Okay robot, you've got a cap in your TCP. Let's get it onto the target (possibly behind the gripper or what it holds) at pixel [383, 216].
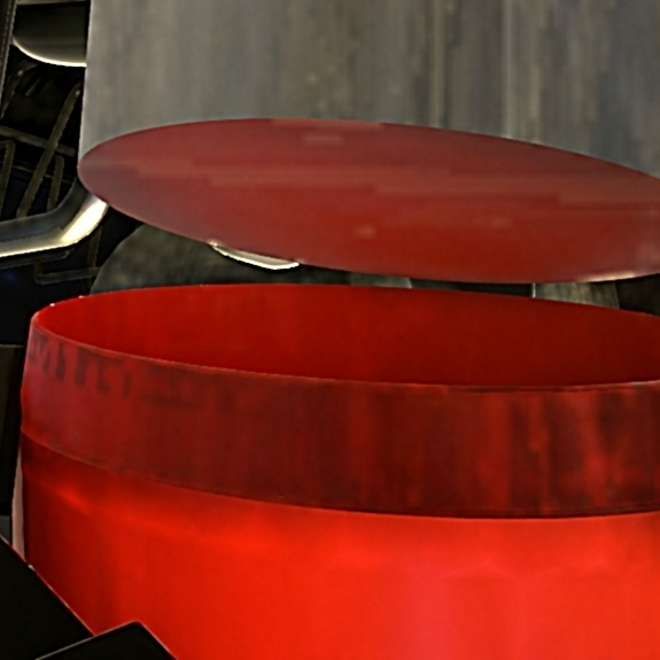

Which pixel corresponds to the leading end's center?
[373, 322]

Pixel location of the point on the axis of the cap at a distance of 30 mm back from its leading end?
[371, 613]

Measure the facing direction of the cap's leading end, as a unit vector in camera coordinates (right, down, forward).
[0.02, -1.00, 0.04]

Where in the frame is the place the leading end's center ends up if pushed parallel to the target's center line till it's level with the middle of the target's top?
[382, 217]

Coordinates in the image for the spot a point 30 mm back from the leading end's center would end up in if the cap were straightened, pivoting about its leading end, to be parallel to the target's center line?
[348, 627]

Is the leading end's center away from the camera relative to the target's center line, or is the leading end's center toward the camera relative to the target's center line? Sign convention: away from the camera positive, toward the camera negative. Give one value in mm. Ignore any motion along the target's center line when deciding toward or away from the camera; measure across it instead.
0.6

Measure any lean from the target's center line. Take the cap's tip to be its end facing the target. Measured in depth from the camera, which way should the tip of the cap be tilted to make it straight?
Away from the camera

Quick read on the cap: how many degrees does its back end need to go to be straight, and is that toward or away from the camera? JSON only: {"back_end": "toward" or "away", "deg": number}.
{"back_end": "toward", "deg": 17}

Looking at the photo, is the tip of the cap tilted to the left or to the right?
To the left.

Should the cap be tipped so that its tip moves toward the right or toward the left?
Its tip should move toward the right.
